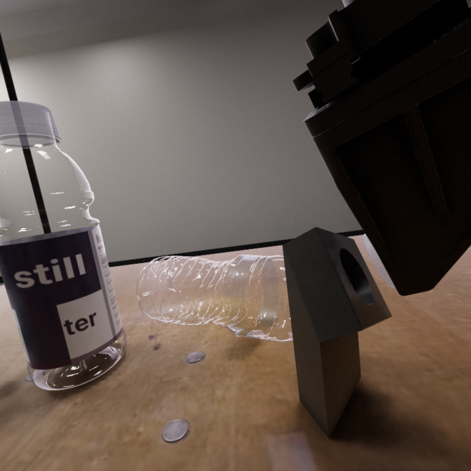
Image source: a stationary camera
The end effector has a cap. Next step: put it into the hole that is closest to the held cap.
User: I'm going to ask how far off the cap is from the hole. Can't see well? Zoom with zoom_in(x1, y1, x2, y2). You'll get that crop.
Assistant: zoom_in(320, 220, 430, 330)
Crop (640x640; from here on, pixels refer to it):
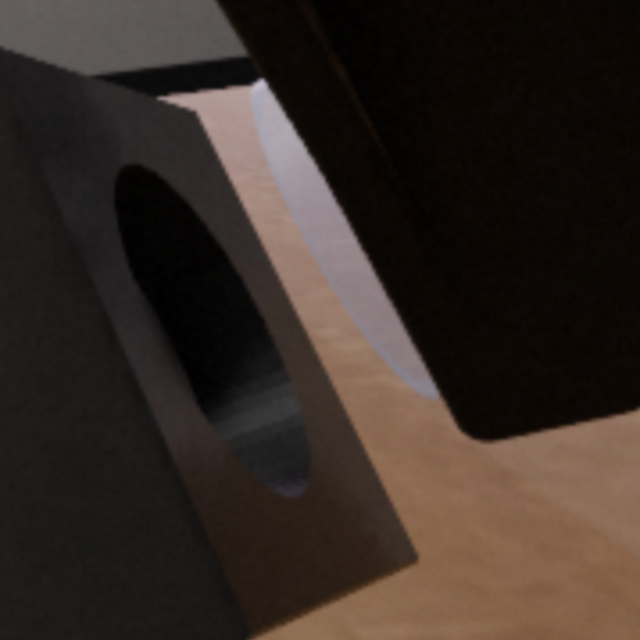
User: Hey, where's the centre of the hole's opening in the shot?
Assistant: x=213, y=323
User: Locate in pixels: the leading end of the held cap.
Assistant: x=347, y=234
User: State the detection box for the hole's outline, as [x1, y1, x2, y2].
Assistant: [114, 163, 310, 496]
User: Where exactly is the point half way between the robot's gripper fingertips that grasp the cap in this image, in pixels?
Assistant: x=520, y=286
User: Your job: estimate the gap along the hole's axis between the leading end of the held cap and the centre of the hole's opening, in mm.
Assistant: 12.8 mm
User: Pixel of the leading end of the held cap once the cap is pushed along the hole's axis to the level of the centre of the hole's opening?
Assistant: x=197, y=295
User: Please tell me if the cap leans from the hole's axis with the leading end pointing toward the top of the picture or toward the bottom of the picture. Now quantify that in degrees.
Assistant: Down, 0.3°
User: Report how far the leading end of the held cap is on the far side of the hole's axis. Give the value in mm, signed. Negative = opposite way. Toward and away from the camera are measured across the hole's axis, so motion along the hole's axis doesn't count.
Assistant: -0.4
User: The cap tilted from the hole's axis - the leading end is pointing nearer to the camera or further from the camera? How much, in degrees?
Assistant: Further, 0.5°
